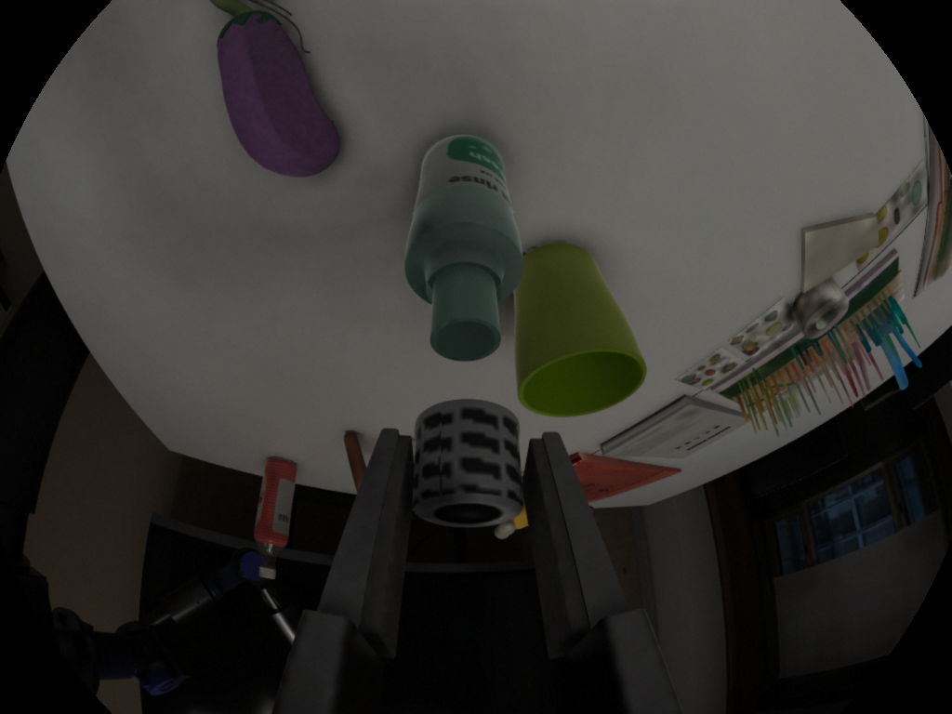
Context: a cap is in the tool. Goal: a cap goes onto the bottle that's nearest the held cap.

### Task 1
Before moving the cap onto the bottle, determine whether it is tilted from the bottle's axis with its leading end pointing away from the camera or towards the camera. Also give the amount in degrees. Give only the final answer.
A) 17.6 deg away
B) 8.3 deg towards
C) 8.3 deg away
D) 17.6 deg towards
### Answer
C
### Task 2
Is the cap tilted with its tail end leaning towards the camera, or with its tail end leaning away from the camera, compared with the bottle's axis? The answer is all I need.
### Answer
Towards
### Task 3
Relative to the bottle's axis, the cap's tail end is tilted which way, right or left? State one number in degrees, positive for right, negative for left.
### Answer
-0.8
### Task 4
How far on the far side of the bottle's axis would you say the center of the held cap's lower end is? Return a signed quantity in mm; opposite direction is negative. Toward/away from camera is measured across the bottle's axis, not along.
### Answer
6.8
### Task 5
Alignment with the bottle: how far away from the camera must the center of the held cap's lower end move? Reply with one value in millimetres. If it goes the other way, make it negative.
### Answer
-6.8
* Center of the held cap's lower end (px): (467, 429)
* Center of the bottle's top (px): (465, 341)
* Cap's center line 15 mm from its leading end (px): (467, 482)
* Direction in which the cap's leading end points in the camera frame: [-0.02, -0.72, 0.69]
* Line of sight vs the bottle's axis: 52.2 deg
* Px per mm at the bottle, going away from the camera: 2.2
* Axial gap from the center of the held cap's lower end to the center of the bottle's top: 24.0 mm
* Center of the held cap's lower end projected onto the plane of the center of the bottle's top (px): (465, 355)
